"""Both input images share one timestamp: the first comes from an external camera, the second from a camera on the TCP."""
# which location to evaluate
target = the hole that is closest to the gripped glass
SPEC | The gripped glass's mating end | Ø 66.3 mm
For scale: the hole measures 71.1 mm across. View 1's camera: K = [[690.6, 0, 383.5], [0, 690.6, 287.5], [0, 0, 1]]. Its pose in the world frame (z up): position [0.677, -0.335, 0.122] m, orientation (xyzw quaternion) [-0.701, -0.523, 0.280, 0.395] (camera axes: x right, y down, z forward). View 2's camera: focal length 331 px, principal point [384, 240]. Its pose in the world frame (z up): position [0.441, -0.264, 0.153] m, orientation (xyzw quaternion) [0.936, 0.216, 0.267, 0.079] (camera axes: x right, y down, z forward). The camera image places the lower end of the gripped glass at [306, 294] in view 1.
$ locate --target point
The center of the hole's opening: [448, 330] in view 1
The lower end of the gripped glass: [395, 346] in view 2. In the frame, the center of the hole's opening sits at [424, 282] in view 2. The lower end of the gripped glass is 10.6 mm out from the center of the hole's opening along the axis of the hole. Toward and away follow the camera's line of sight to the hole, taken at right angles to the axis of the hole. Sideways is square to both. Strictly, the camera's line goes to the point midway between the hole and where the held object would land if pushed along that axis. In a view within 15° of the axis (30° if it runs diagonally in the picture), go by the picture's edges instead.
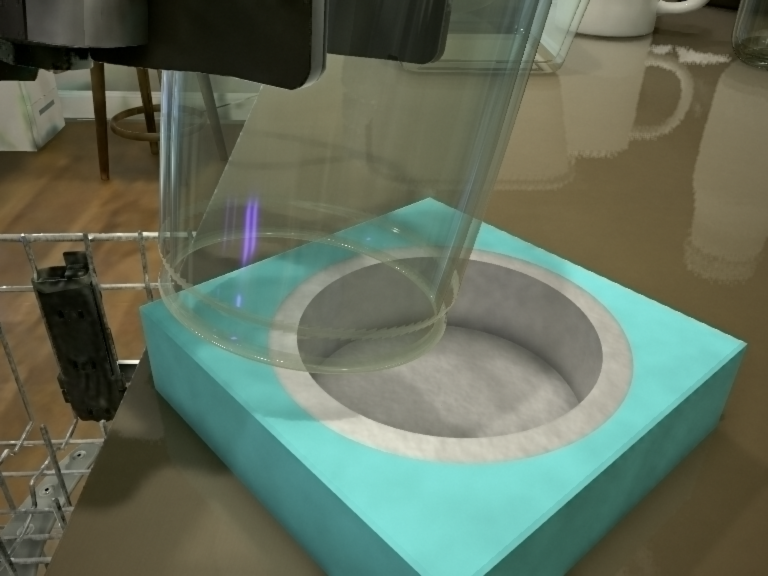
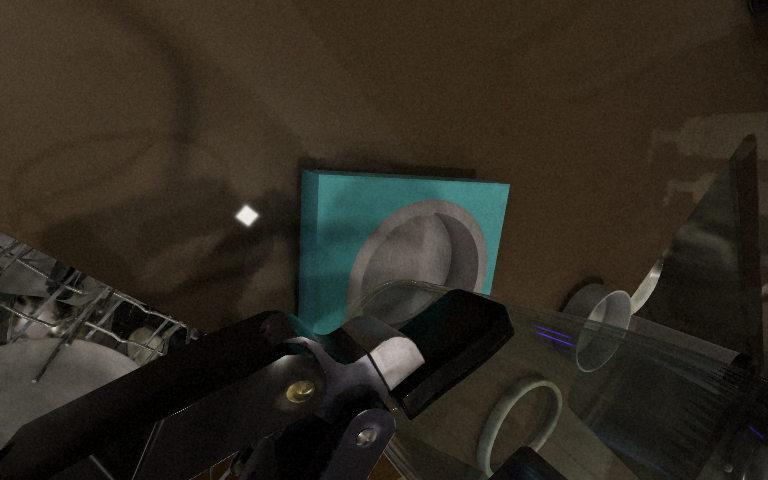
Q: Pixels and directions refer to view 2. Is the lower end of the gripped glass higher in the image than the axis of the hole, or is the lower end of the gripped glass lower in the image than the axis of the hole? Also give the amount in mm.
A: lower, 32.9 mm

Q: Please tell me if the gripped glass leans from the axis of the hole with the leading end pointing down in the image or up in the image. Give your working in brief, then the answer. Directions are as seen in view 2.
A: Leading end at [395, 346]
50 mm back along its center line: [475, 395]
If it were straight, that would be at [467, 424]
The difference has a component of 27.7 px up in the image
At about 2.99 px/mm, that's 27.7 / 2.99 = 9.3 mm
Its back end leans asin(9.3 / 50) = 11° that way, so its leading end points down in the image
So: down
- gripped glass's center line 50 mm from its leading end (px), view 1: [346, 70]
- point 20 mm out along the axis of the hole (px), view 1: [454, 257]
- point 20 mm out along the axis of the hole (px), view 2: [450, 298]
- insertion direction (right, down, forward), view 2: [-0.47, -0.26, 0.85]
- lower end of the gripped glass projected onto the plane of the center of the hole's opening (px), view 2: [384, 334]
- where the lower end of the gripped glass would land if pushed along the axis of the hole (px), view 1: [308, 332]
